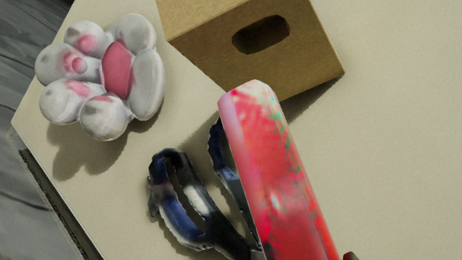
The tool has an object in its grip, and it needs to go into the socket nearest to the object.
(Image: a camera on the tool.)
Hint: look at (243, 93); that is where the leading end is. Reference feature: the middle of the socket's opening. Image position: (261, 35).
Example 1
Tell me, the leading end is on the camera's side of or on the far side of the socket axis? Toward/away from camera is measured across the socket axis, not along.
far side
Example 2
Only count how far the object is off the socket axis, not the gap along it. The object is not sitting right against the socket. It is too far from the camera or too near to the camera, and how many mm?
Too far from the camera, by 1.3 mm.
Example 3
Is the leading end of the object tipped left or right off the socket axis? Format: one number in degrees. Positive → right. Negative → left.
-2
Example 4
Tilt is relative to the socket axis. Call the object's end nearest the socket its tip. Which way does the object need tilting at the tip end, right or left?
Right
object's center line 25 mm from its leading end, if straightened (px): (262, 151)
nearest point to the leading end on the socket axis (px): (276, 80)
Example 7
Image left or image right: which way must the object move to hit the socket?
Image right
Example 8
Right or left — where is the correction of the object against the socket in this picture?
Right
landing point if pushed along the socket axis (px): (229, 48)
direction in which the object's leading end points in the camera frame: [-0.26, -0.83, 0.49]
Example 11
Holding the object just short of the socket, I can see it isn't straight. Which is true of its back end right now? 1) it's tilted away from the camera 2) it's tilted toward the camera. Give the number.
2
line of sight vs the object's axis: 57°
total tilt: 6°
